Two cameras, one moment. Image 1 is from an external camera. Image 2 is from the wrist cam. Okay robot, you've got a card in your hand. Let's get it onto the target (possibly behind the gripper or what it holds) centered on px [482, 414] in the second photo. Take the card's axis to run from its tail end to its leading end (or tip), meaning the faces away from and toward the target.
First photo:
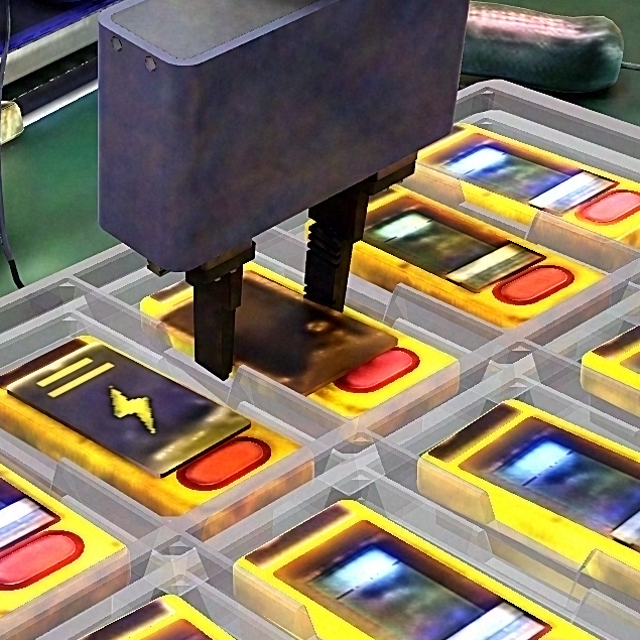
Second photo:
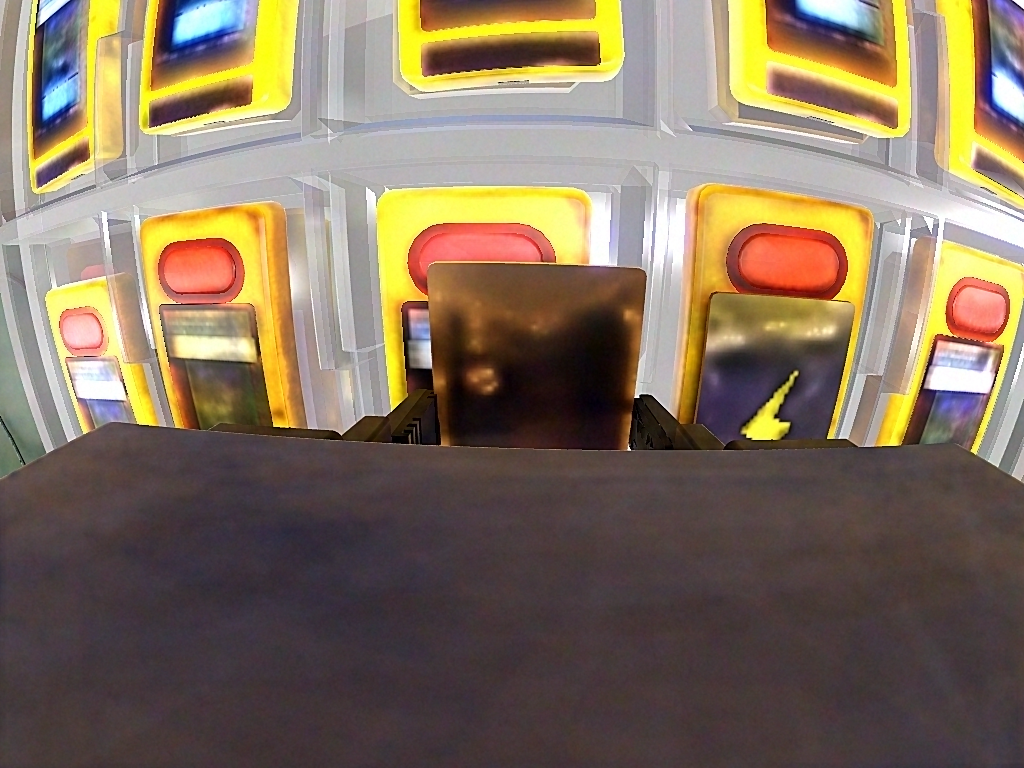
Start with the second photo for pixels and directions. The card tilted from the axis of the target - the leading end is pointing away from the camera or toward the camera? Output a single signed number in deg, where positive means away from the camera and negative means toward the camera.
-1
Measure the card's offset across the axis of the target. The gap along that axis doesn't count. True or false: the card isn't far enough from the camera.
True
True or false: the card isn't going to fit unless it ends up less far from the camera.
False
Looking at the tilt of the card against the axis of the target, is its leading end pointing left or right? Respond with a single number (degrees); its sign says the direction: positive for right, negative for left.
-1
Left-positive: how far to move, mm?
14.4 mm
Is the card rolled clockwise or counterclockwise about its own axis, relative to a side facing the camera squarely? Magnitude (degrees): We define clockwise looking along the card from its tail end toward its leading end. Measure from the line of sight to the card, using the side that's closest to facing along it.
counterclockwise, 2 degrees
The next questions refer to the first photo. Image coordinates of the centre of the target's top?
(294, 328)
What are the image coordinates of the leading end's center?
(272, 333)
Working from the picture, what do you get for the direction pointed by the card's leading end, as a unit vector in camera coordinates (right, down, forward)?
[0.07, 0.85, 0.53]
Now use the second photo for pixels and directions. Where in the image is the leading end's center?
(533, 417)
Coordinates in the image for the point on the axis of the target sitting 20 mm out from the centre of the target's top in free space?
(471, 449)
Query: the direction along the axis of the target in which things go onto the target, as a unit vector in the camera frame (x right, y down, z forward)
[0.09, -0.39, 0.92]
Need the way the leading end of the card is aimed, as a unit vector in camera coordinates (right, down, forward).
[0.07, -0.42, 0.91]
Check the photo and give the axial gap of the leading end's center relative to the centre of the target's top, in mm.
5.3 mm
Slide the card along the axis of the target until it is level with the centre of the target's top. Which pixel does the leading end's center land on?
(534, 409)
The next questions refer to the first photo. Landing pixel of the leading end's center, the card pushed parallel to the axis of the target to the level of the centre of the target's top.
(272, 344)
